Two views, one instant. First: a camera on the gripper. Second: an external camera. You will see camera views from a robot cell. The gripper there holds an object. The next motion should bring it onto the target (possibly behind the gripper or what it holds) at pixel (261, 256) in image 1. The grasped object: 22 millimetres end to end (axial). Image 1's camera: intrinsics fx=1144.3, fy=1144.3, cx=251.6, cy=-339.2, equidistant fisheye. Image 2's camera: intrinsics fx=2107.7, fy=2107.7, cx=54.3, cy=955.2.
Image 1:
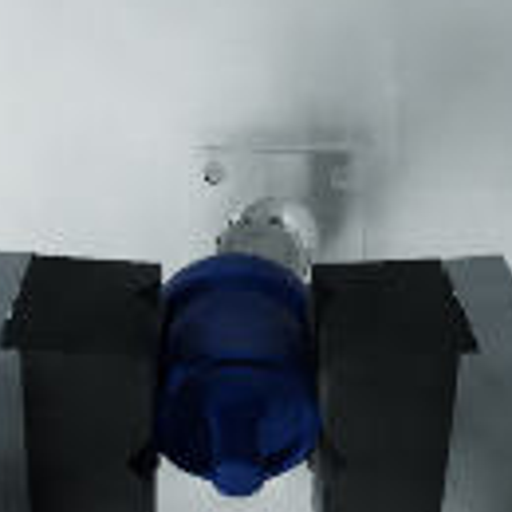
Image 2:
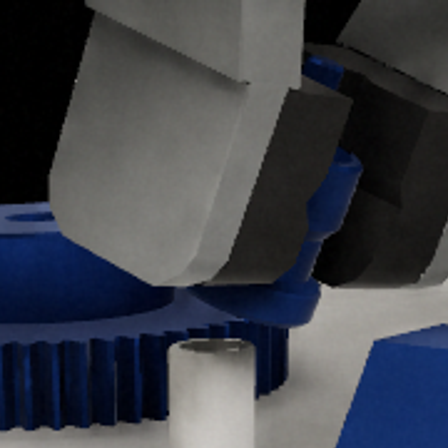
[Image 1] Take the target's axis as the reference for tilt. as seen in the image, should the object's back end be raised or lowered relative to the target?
it should be raised.
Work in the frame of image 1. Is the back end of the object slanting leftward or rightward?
It slants rightward.
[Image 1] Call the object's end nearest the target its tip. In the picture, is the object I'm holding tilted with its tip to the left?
Yes
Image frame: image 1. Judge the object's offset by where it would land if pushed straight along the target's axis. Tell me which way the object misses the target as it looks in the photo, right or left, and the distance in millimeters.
Left, 2 millimeters
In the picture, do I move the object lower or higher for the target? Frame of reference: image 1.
Move it higher in the picture.
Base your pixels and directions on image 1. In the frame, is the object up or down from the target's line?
It's down from the line in the frame.
